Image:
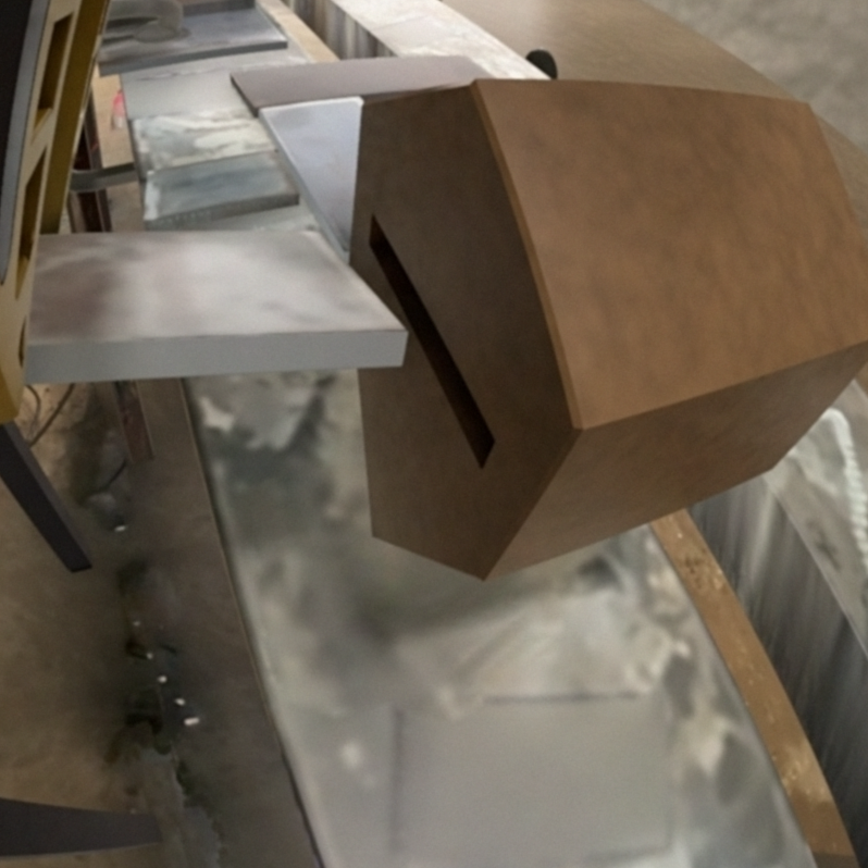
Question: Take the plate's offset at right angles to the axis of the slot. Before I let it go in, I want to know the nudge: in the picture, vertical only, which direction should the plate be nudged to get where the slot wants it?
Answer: Down
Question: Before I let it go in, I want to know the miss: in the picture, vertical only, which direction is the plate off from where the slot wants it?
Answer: Up
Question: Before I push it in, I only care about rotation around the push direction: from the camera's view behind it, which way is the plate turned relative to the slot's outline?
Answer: Counterclockwise
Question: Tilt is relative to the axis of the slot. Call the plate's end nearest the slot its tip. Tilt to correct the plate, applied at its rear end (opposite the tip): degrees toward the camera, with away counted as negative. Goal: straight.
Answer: -5°
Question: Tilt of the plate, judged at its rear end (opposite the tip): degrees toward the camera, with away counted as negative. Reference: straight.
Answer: 5°
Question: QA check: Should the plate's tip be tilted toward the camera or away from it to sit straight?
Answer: The tip should be tilted 5° toward the camera.
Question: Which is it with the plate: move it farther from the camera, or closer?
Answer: Move it closer to the camera, 11.6 mm.
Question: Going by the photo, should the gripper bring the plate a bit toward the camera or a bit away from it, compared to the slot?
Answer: A bit toward the camera, 11.6 mm.
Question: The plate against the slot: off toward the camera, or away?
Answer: away
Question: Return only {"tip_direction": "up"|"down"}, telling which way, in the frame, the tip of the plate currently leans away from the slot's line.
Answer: {"tip_direction": "down"}
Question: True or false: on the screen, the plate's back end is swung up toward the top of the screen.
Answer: True
